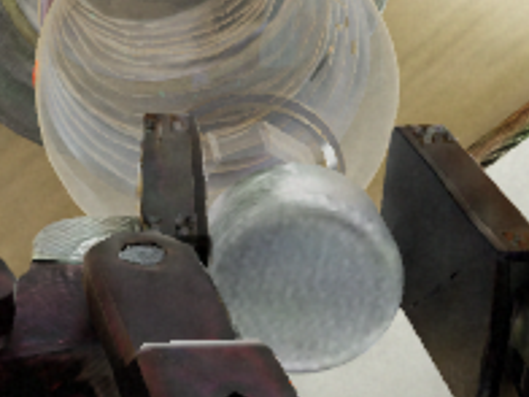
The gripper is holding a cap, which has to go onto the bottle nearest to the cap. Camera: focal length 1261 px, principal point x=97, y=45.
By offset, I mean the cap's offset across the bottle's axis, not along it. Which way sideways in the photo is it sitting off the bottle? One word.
right
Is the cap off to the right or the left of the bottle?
It's off to the right.
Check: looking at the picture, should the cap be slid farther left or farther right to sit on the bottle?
Farther left
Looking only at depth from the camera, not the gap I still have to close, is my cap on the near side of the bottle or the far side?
It's on the far side.
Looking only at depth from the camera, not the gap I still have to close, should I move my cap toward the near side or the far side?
Toward the near side.
